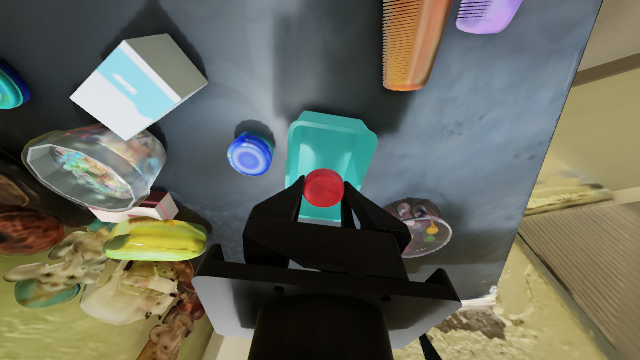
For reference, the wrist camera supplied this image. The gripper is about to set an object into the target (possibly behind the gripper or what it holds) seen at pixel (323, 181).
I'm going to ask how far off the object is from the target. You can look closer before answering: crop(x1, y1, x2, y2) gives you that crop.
crop(270, 70, 450, 250)
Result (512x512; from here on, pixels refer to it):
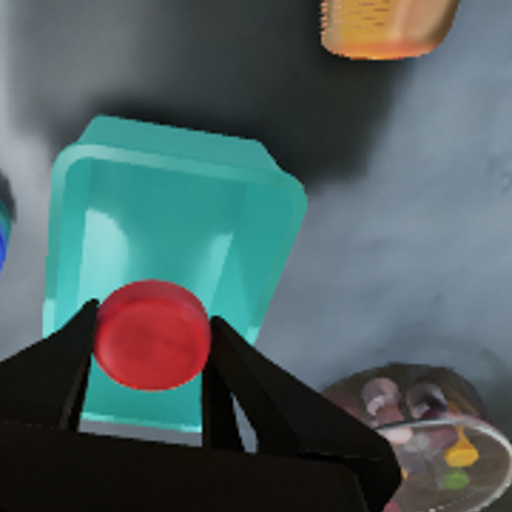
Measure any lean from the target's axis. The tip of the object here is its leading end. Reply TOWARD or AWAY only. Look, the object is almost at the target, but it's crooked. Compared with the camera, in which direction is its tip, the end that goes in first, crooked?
AWAY
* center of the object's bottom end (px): [151, 328]
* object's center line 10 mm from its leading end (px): [151, 348]
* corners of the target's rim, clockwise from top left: [66, 152], [301, 190], [210, 428], [48, 407]
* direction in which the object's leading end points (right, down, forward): [0.02, -0.57, 0.82]
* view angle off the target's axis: 41 deg
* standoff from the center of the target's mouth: 5.5 mm
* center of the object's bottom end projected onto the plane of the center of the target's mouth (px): [152, 316]
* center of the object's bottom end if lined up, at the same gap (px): [152, 329]
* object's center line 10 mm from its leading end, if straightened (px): [151, 351]
